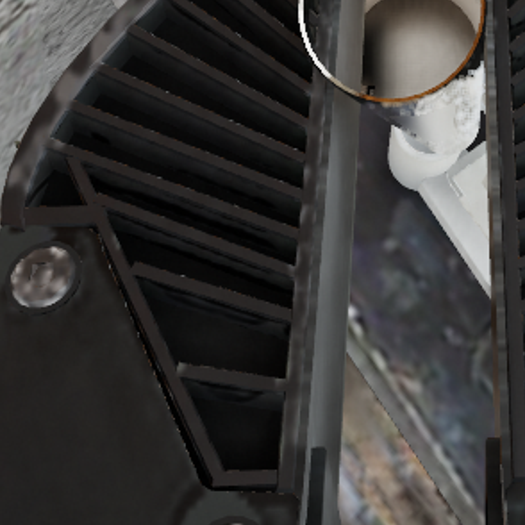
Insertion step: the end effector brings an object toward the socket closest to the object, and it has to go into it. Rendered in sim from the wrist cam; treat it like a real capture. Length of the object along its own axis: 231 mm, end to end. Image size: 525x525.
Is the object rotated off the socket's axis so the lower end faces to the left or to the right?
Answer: Right
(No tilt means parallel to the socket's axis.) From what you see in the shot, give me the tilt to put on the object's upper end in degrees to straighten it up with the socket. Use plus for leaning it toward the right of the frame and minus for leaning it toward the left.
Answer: 4°
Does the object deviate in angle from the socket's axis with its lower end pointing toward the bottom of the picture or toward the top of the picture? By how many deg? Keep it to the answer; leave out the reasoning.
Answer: 8 degrees up
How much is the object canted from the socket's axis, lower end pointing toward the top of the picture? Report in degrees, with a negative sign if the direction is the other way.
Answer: 8
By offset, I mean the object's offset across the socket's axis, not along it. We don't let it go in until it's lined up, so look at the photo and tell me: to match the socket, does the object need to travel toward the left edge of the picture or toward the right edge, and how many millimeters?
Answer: Toward the left edge, 3 mm
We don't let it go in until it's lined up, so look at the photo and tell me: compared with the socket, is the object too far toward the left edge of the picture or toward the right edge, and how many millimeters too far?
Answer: Toward the right edge, 3 mm
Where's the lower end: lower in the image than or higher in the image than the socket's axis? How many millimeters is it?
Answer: 5 mm lower
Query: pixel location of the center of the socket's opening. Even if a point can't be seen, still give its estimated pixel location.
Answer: (430, 122)
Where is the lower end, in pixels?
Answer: (447, 121)
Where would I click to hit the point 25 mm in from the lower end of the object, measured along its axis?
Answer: (445, 116)
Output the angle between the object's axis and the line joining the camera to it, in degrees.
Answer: 2
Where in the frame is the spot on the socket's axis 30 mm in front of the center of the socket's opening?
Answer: (436, 98)
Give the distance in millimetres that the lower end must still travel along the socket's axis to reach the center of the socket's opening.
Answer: Can't tell exactly when looking along the axis: about 6 to 45 mm. A look from the side would help.
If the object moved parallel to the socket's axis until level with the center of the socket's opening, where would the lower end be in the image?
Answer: (440, 142)
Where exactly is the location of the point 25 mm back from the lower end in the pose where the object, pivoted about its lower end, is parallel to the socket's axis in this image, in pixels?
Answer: (454, 99)
